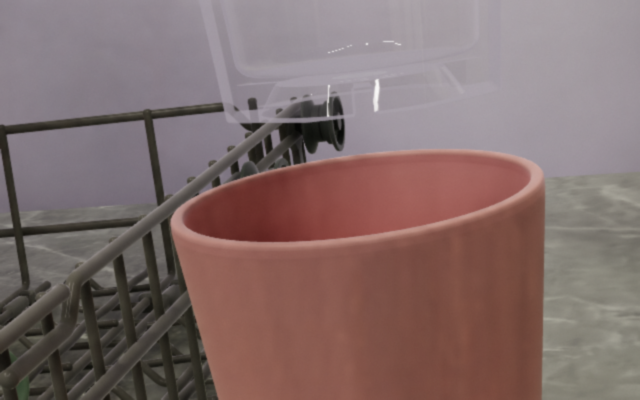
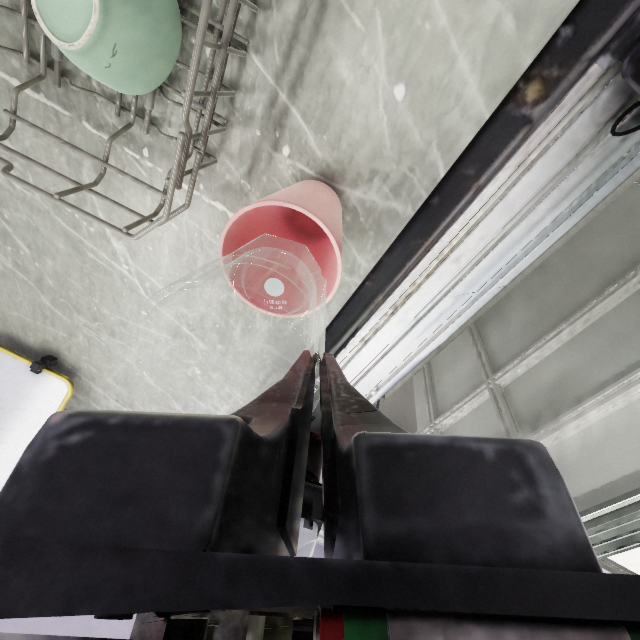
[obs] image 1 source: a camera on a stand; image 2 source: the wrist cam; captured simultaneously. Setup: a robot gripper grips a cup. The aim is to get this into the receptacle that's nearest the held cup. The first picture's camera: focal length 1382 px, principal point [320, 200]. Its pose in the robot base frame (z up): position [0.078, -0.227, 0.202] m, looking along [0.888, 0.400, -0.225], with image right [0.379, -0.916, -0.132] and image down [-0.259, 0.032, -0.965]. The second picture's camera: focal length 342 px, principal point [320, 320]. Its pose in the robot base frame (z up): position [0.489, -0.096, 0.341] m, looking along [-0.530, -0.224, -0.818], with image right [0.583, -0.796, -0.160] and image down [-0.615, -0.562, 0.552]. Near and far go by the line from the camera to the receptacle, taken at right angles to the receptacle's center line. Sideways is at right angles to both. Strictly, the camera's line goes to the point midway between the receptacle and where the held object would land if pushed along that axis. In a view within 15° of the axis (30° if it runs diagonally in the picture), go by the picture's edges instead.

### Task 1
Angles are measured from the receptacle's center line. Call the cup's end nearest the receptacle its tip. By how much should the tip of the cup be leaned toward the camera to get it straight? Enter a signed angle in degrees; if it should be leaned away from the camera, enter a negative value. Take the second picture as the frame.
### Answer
4°
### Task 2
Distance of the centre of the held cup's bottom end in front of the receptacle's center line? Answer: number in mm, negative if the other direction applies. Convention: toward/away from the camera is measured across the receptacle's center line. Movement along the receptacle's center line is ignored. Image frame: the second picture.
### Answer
-0.4
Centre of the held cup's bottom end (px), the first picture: [362, 102]
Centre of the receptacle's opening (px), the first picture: [355, 191]
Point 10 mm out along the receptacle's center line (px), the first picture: [350, 149]
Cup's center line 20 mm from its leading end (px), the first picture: [352, 15]
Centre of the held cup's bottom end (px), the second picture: [276, 283]
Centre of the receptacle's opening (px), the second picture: [279, 265]
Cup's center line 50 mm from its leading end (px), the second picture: [253, 322]
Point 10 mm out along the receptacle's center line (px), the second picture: [275, 271]
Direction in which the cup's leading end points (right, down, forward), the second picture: [0.13, -0.51, 0.85]
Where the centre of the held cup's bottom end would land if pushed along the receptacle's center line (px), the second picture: [284, 269]
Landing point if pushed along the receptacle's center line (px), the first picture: [374, 190]
